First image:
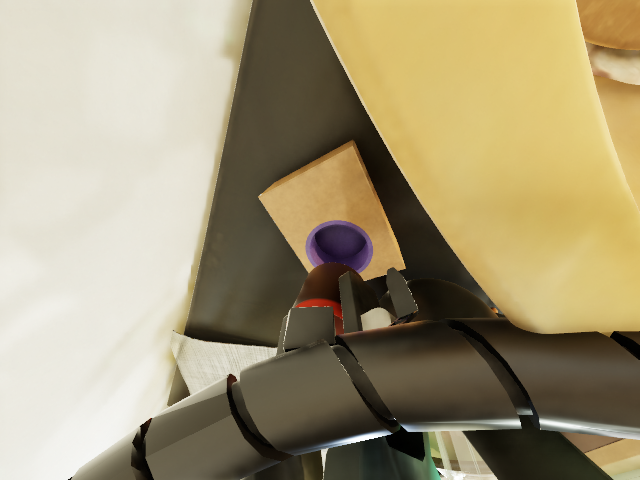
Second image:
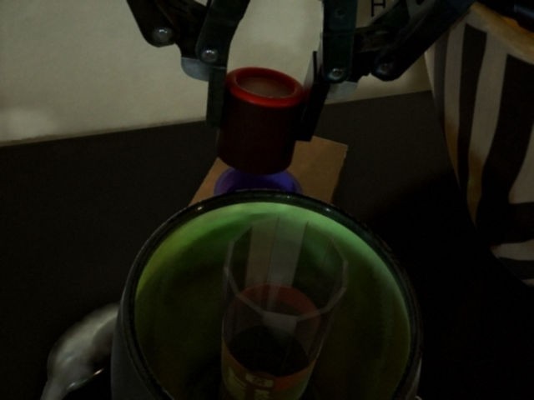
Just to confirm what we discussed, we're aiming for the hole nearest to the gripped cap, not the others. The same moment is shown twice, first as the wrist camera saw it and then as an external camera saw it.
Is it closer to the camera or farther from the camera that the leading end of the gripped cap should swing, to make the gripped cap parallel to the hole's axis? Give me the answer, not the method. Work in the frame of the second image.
farther

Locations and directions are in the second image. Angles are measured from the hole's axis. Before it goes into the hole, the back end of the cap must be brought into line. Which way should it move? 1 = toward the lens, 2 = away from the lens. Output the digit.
1

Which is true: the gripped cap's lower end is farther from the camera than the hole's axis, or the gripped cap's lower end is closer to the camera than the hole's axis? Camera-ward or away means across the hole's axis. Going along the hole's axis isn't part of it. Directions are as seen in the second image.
closer

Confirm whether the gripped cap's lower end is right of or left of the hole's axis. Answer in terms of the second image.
left
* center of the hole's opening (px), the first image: [338, 251]
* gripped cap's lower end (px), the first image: [335, 290]
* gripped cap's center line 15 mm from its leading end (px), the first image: [331, 305]
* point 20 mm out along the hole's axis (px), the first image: [336, 267]
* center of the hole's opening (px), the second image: [258, 192]
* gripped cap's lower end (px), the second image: [254, 153]
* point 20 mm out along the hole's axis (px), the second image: [261, 165]
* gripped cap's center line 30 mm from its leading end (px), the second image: [264, 98]
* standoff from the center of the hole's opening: 33.4 mm
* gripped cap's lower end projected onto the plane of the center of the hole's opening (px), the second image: [249, 199]
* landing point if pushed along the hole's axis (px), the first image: [338, 259]

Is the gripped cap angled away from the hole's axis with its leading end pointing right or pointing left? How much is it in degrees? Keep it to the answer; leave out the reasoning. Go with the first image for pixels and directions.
right, 5 deg
